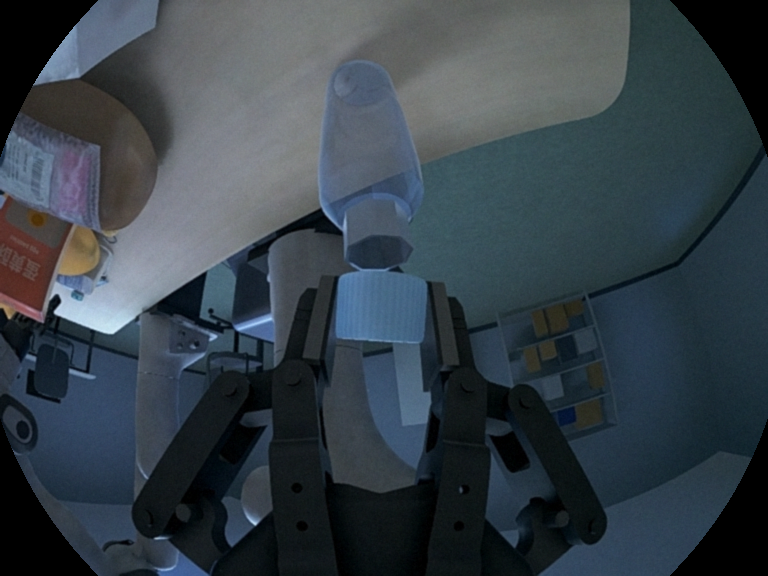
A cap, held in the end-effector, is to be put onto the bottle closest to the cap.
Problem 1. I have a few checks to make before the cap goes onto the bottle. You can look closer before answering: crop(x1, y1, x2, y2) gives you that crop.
crop(270, 210, 470, 410)
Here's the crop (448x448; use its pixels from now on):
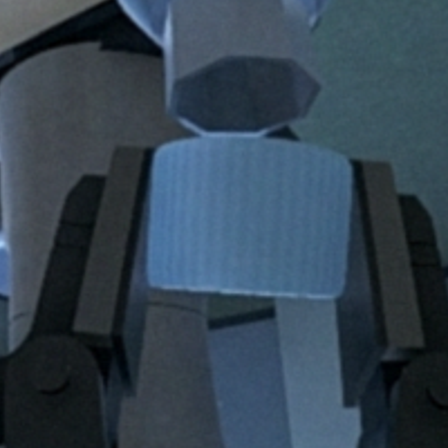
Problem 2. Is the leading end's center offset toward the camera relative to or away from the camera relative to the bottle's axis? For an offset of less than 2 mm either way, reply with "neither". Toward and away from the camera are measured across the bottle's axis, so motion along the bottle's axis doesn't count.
neither
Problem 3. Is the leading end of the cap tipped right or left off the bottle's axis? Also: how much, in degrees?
Right, 10°
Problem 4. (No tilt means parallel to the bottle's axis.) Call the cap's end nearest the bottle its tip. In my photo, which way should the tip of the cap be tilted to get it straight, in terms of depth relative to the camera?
Away from the camera
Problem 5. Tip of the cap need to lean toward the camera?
No
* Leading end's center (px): [252, 161]
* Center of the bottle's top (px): [243, 100]
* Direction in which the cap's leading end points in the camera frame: [0.06, -0.98, 0.20]
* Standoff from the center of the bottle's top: 13 mm
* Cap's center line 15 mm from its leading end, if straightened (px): [262, 244]
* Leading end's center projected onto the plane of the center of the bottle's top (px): [245, 98]
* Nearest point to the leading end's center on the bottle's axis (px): [250, 163]
